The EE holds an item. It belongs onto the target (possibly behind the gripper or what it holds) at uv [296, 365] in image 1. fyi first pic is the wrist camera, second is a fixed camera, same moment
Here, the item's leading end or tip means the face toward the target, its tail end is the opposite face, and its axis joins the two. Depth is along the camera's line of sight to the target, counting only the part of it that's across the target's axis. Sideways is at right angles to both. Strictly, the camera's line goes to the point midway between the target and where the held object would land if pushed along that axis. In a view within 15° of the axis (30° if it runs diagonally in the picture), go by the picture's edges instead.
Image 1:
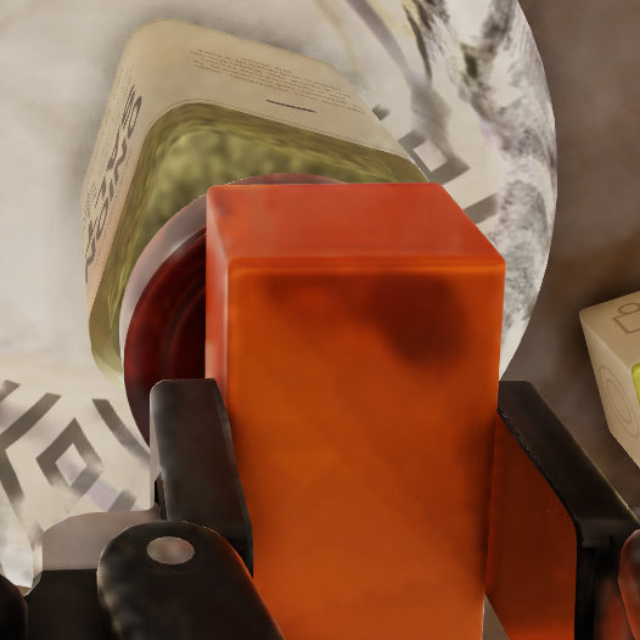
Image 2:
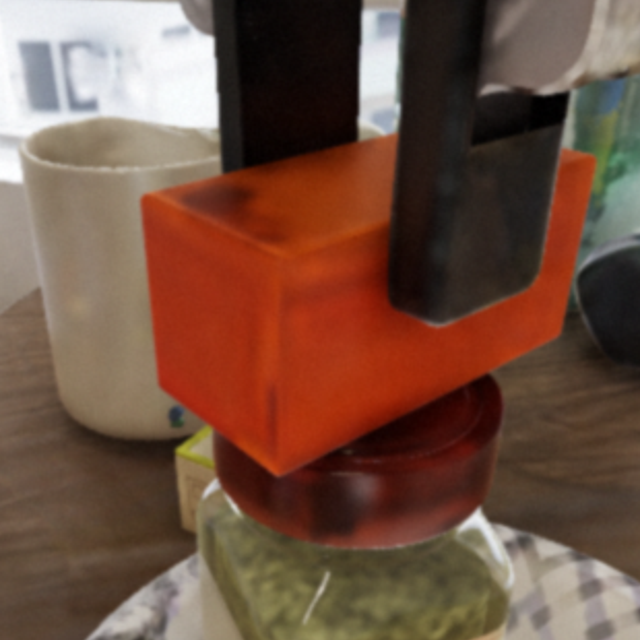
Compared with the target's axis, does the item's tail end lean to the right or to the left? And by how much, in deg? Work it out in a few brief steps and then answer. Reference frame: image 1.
Leading end at [317, 408]
20 mm back along its center line: [344, 482]
If it were straight, that would be at [345, 483]
The difference has a component of 0.9 px to the left
At about 8.92 px/mm, that's 0.9 / 8.92 = 0.1 mm
Its tail end leans asin(0.1 / 20) = 0° that way
Answer: 0°
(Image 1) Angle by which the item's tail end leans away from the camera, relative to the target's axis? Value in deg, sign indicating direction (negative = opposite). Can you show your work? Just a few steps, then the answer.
If it were straight, the item would be seen about 26° from end-on
It's seen about 26° from end-on
Its tail end leans 26 - 26 = 0°
Answer: 0
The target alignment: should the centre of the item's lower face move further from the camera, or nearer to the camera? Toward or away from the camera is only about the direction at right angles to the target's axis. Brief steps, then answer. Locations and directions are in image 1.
Image 1: leading end at [317, 408], target at [296, 365]
Image 2: leading end at [368, 362], target at [355, 387]
Let g be the gap along the axis, d the offset away from image 1's camera, and s the offset to the right in image 1
s ≈ 0.6 mm
In image 1 it looks 5.9 mm out along the axis: 0.42 g + 0.91 d = 5.9
In image 2 it looks 4.0 mm out along the axis: 0.86 g + 0.47 d + 0.21 s = 4.0
Solving: g = 1.3 mm, d = 5.9 mm
Answer: Nearer
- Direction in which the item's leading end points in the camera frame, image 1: [0.01, -0.27, 0.96]
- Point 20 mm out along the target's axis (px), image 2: [362, 261]
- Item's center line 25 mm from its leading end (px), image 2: [379, 203]
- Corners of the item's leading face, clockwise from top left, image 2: [155, 389], [429, 282], [562, 337], [278, 482]
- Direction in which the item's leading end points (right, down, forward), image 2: [0.01, 0.84, 0.55]
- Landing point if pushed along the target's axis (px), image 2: [368, 369]
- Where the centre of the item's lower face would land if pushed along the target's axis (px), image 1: [315, 403]
